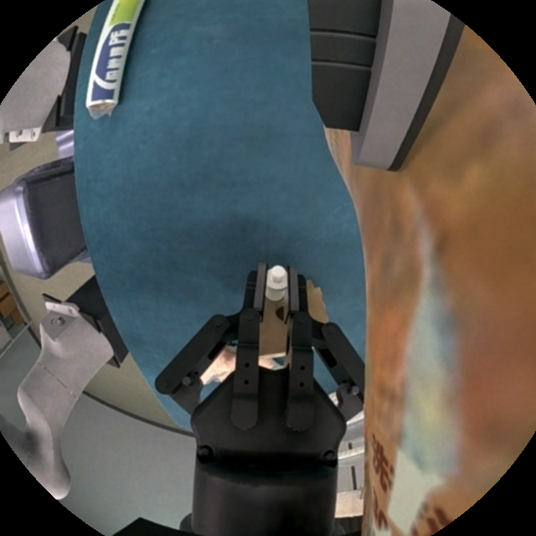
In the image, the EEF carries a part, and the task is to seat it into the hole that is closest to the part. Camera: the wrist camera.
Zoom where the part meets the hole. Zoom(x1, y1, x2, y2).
zoom(230, 260, 330, 360)
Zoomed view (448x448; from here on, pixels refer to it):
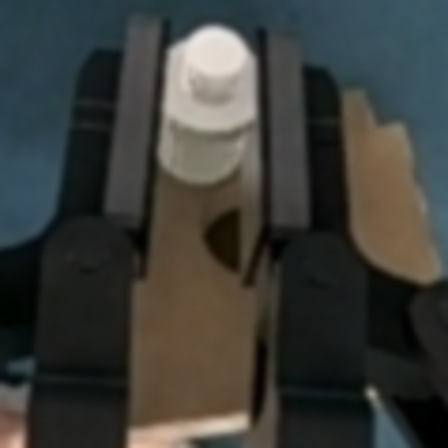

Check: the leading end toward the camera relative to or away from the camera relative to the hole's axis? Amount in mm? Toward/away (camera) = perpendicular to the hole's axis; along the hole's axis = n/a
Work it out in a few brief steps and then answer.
Leading end at [198, 148], hole at [254, 225]
Gap along the axis ≈ 16.8 mm
Pushed straight in, it lands at [197, 182]
Its miss has a component of 36.8 px away from the camera
Scale that way ≈ 5.04 px/mm
Offset = 36.8 / 5.04 = 7.3 mm
Answer: Away, 7.3 mm

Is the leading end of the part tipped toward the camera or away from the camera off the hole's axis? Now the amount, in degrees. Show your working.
If it were straight, the part would be seen about 23° from end-on
It's seen about 31° from end-on
Its back end leans 31 - 23 = 8° away from the camera, so its leading end points toward the camera
Answer: Toward, 8°
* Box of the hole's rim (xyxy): [200, 176, 307, 276]
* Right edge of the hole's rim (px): [307, 230]
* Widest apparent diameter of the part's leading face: 87 px
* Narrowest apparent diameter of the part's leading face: 73 px
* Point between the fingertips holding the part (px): [207, 89]
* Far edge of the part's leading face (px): [203, 112]
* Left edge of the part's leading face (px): [155, 142]
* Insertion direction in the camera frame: [0.02, 0.49, 0.87]
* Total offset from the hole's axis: 13.3 mm
